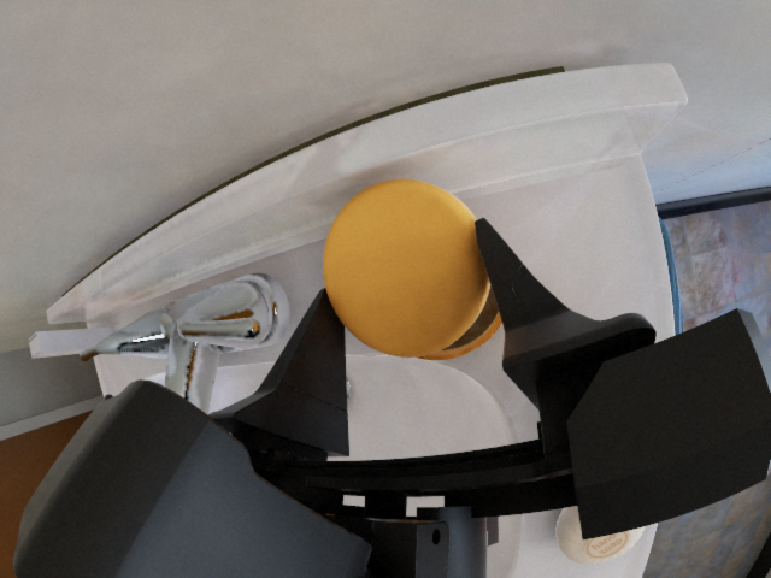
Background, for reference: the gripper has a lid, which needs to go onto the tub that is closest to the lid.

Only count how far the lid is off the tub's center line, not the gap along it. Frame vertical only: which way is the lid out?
Toward the top
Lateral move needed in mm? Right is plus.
10.0 mm
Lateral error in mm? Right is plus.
-10.0 mm
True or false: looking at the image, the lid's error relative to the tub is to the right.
False
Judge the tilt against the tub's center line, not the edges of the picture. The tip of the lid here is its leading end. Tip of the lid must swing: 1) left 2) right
1
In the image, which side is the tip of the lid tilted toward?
Right
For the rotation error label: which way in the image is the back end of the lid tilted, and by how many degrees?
Left, 9°
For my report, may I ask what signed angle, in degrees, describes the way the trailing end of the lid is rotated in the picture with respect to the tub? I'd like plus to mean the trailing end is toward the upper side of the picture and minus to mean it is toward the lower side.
-4°
